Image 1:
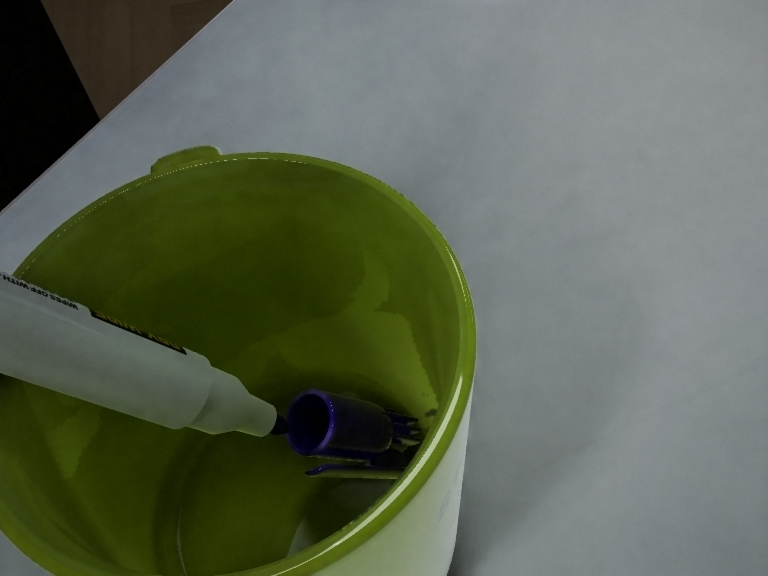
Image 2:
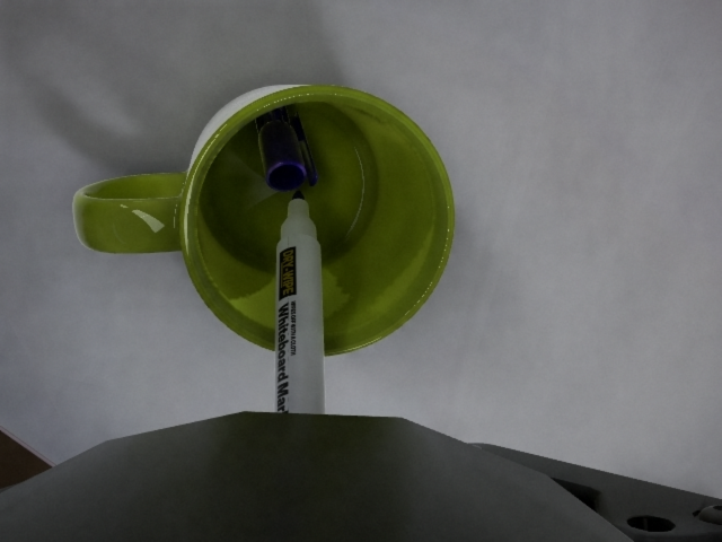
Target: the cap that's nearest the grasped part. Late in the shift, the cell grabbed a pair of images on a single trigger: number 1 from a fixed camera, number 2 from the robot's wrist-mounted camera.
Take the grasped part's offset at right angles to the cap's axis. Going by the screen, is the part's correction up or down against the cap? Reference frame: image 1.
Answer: The correction is up on the screen.
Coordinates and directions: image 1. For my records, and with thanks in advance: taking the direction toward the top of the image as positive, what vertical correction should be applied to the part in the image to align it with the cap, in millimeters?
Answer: +2.3 mm
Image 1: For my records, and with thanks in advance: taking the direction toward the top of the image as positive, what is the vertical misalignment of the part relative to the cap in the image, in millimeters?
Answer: -2.3 mm
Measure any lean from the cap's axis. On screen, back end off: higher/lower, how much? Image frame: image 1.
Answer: Higher, 9°
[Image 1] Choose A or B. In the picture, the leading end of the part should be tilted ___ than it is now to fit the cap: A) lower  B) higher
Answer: B
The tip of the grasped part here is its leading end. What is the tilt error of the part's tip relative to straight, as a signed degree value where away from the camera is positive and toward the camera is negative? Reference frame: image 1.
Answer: -4°
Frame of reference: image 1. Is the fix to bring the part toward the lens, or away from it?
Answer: Away from the lens, 2.1 mm.
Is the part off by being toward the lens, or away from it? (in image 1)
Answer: Toward the lens, 2.1 mm.
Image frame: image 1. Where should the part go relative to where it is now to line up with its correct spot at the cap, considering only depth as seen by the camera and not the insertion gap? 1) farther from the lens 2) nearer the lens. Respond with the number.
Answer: 1
